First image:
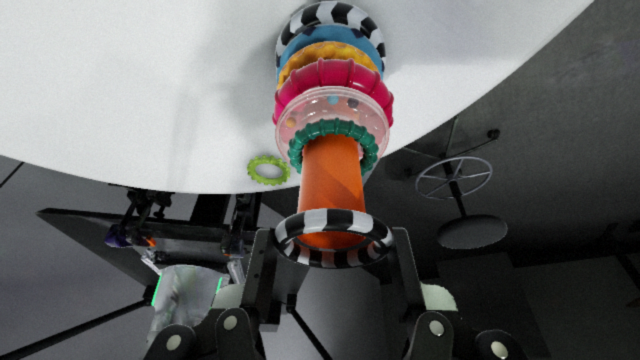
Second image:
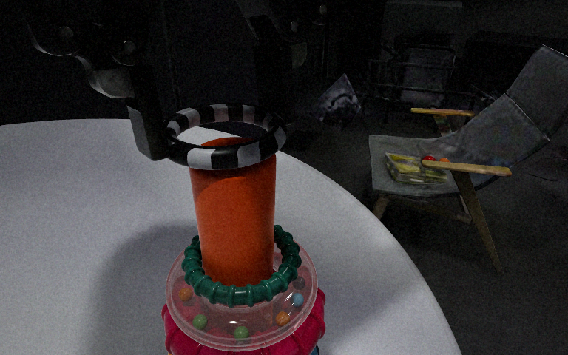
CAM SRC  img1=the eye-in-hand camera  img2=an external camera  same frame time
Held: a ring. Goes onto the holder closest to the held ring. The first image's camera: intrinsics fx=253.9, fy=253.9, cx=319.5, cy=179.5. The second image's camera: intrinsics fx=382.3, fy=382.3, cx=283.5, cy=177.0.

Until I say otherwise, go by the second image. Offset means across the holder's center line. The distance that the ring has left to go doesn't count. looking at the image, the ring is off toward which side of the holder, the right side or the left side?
the left side
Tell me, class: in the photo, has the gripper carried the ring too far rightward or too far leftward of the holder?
It has carried it too far leftward.
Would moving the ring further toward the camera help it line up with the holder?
Yes
